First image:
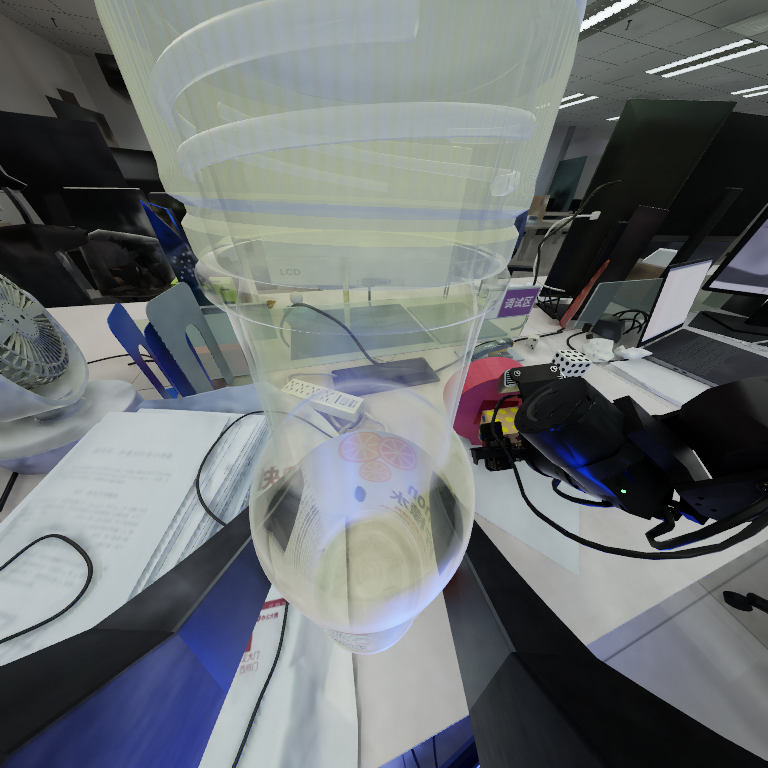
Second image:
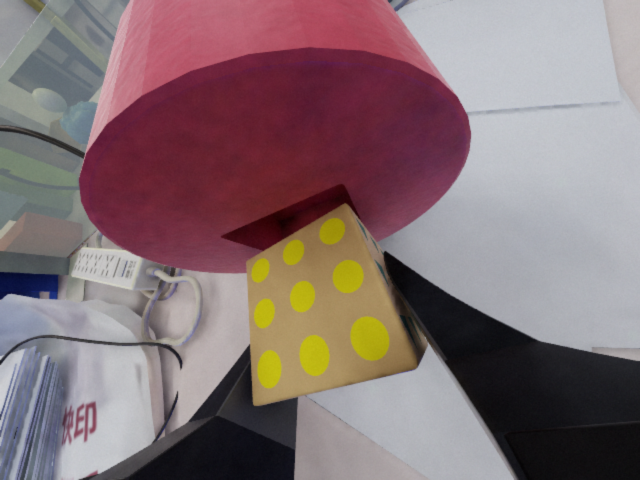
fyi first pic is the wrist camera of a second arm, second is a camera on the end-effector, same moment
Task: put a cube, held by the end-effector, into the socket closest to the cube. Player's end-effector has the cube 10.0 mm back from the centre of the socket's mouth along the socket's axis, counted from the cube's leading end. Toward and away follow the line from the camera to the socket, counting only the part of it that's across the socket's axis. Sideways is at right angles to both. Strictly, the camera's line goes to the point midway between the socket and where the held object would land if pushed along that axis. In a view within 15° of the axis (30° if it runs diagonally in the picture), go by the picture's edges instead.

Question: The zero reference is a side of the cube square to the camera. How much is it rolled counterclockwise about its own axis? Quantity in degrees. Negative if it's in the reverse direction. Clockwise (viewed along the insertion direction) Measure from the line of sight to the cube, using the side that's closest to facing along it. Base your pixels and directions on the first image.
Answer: -35.7
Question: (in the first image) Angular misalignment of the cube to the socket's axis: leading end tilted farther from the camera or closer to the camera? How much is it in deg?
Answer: farther, 5.6 degrees
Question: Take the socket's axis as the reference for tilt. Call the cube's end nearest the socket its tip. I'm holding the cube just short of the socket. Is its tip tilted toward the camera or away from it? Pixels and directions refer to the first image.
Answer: Away from the camera.
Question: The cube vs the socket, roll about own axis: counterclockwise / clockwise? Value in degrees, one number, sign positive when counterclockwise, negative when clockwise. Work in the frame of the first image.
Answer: 6.6
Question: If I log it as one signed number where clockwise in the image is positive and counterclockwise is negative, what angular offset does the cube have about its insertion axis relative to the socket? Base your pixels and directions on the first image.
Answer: -6.6°
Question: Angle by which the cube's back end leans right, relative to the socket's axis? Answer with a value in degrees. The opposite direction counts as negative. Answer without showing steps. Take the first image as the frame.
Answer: 10.1
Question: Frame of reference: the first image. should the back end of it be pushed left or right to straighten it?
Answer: left
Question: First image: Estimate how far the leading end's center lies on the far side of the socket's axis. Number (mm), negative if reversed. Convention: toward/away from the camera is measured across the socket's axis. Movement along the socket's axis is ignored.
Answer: 10.4
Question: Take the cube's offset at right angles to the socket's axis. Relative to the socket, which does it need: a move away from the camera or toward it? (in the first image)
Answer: toward
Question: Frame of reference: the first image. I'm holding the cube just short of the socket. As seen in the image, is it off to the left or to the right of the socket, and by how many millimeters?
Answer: To the left, 3.9 mm
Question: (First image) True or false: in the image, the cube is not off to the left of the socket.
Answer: False
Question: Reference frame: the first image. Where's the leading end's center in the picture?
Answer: (496, 422)
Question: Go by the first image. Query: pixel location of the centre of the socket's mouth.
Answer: (495, 413)
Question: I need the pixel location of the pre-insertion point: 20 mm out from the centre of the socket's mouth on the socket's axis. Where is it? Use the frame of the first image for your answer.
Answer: (499, 422)
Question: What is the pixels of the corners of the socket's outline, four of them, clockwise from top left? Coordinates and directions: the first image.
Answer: (482, 400), (519, 401), (506, 425), (472, 424)
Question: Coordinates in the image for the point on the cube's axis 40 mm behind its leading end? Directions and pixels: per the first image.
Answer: (509, 438)
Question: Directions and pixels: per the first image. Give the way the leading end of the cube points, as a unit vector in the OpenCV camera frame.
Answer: [-0.09, -0.49, 0.87]
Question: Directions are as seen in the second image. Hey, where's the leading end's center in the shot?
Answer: (321, 252)
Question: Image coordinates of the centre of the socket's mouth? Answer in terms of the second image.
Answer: (305, 233)
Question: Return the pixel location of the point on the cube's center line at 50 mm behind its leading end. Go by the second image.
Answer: (349, 351)
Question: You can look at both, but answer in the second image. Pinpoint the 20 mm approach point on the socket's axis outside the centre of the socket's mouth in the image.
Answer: (313, 268)
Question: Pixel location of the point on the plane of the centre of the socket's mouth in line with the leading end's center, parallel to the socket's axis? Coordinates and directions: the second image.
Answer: (317, 236)
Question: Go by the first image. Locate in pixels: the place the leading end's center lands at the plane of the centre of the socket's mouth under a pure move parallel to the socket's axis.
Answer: (494, 417)
